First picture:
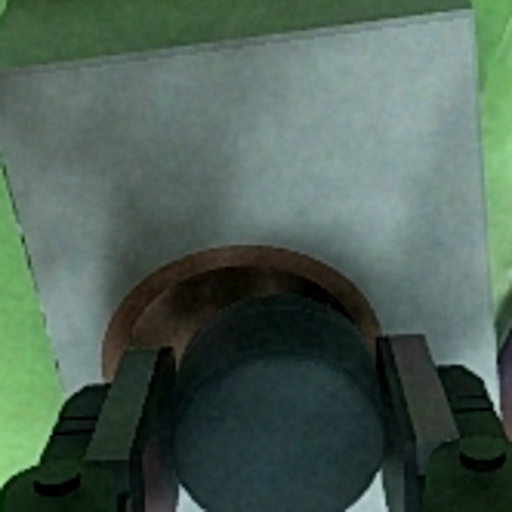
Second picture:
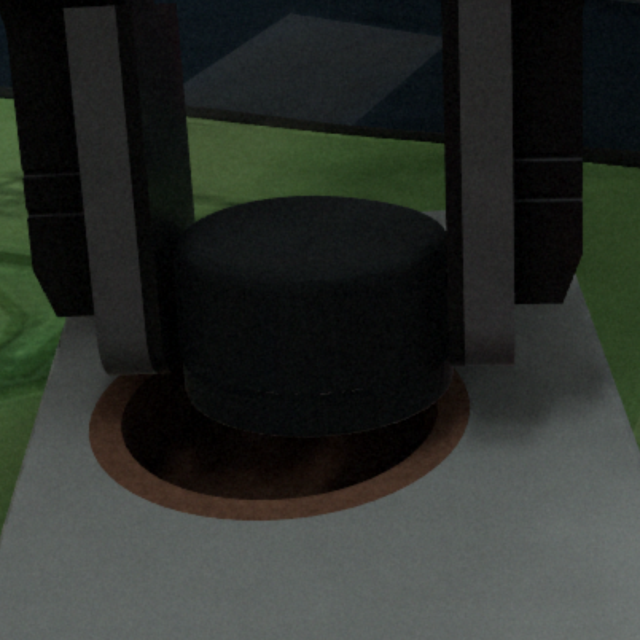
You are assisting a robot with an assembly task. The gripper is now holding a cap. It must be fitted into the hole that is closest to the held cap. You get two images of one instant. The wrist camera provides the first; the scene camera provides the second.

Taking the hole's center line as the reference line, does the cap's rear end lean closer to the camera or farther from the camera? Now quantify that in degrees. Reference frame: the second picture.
Farther, 7 degrees
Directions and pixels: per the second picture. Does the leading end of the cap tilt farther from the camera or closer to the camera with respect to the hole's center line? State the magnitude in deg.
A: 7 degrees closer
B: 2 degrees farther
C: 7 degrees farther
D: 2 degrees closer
A
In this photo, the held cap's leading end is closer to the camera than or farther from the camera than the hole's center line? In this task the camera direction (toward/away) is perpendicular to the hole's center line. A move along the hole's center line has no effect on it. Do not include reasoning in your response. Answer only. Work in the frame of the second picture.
Closer
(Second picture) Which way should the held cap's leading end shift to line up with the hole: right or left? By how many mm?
Left, 5 mm
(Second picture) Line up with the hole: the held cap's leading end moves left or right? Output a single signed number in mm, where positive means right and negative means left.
-5
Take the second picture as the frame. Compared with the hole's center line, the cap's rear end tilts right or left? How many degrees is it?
Right, 1 degree
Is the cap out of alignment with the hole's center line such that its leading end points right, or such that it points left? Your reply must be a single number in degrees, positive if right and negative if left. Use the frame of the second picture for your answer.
-1
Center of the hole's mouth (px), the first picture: (244, 362)
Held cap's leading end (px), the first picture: (276, 378)
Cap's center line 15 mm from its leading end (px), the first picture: (279, 438)
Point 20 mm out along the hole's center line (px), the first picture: (245, 455)
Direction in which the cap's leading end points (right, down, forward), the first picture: [-0.09, -0.34, 0.94]
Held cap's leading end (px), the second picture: (320, 383)
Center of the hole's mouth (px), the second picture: (280, 408)
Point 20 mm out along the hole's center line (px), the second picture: (267, 246)
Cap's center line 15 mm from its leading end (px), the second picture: (313, 254)
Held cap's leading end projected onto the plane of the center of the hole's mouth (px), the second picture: (322, 410)
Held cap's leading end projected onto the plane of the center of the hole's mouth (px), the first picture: (275, 363)
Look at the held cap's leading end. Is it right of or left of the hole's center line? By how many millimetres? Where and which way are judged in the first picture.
Right, 5 mm
